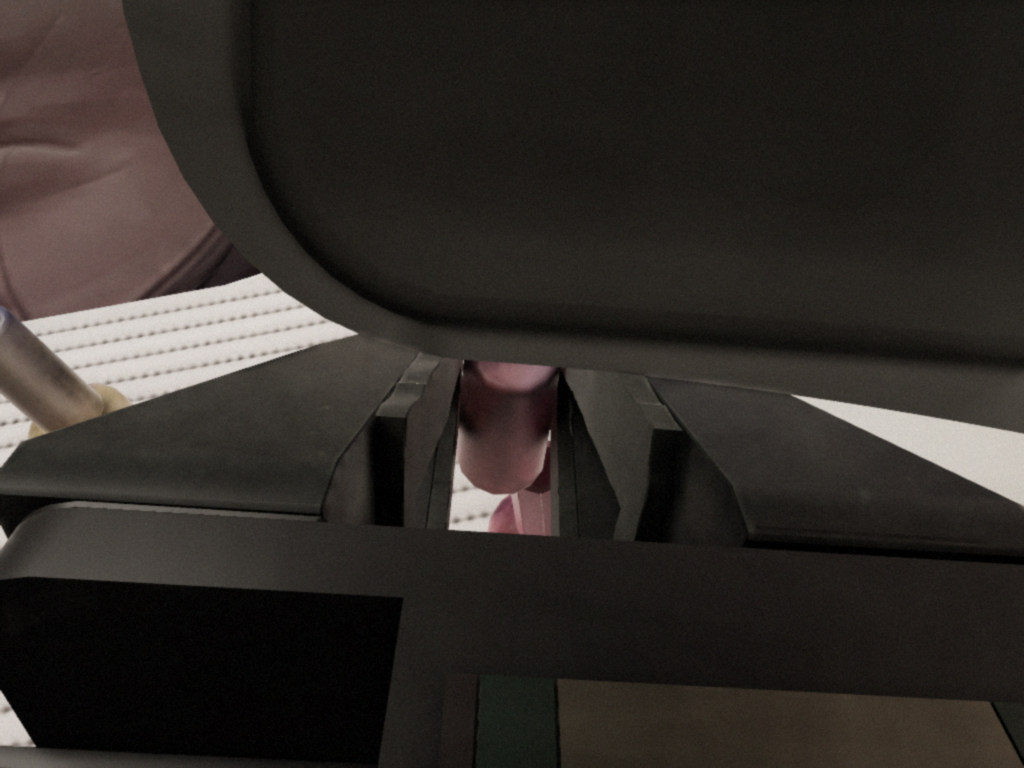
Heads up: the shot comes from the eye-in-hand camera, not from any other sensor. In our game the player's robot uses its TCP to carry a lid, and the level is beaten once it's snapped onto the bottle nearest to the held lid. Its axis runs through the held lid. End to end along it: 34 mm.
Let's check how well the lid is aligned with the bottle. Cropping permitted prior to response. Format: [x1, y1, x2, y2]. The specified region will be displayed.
[370, 340, 660, 630]
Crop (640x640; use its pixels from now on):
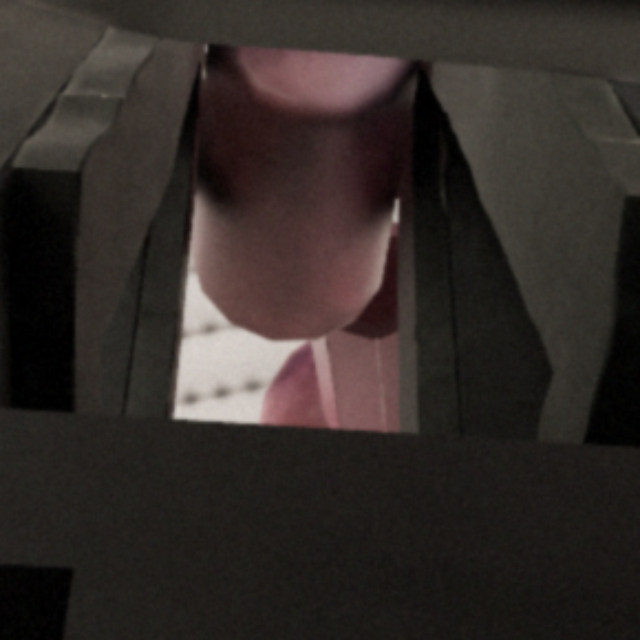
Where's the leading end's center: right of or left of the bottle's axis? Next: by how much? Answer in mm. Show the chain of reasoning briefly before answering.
Leading end at (288, 254), bottle at (371, 275)
Gap along the axis ≈ 9.7 mm
Pushed straight on, it lands at (297, 308)
Its miss has a component of 77.5 px left
Scale that way ≈ 11.4 px/mm
Offset = 77.5 / 11.4 = 6.8 mm
Answer: left, 6.8 mm
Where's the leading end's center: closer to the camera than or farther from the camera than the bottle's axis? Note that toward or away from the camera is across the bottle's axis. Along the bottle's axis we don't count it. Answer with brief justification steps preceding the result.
Leading end at (288, 254), bottle at (371, 275)
Gap along the axis ≈ 9.7 mm
Pushed straight on, it lands at (297, 308)
Its miss has a component of 22.0 px closer to the camera
Scale that way ≈ 10.19 px/mm
Offset = 22.0 / 10.19 = 2.2 mm
Answer: closer
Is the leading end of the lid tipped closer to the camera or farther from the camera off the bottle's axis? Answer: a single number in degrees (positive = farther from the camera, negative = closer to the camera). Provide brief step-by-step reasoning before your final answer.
If it were straight, the lid would be seen about 29° from end-on
It's seen about 27° from end-on
Its rear end leans 29 - 27 = 2° closer to the camera, so its leading end points farther from the camera
Answer: 2
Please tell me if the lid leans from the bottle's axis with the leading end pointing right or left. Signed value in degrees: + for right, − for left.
-8
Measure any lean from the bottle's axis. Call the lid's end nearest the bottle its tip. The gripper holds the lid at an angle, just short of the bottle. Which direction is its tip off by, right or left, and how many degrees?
Left, 8 degrees
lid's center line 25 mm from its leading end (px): (309, 89)
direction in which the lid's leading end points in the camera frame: [-0.07, 0.54, 0.84]
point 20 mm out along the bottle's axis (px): (360, 155)
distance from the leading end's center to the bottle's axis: 7.1 mm
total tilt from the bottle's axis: 9°
